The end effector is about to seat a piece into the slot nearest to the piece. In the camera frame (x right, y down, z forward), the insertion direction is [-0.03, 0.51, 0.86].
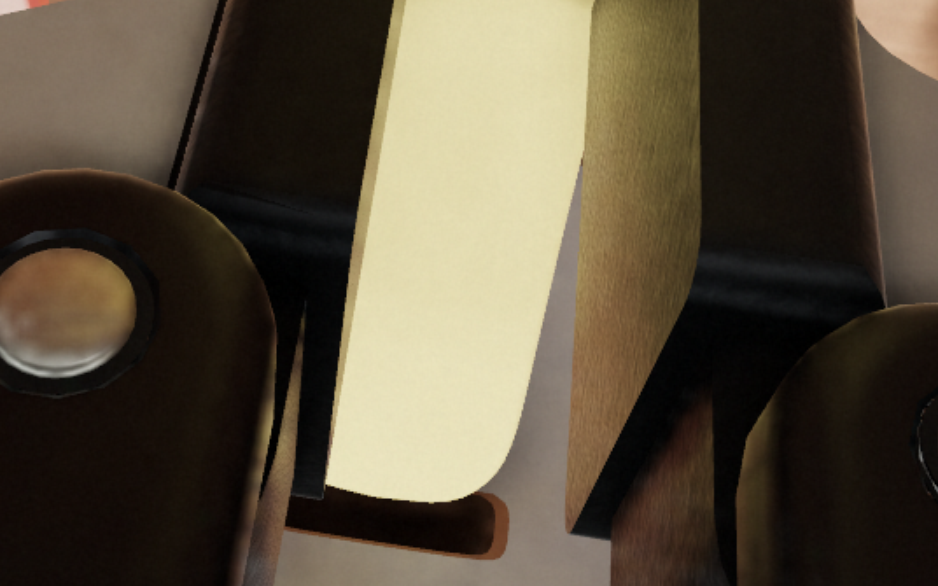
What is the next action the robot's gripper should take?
Tilt the piece's back end 4° toward the camera, pivoting on its leading end. Then push it straight in.
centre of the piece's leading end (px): (379, 486)
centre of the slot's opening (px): (373, 509)
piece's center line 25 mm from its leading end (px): (401, 362)
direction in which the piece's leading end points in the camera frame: [-0.03, 0.58, 0.82]
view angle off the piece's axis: 26°
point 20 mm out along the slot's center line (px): (389, 435)
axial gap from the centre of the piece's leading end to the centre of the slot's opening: 7 mm
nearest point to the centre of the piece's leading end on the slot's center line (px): (378, 486)
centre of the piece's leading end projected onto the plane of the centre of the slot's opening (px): (374, 510)
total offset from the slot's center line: 0 mm
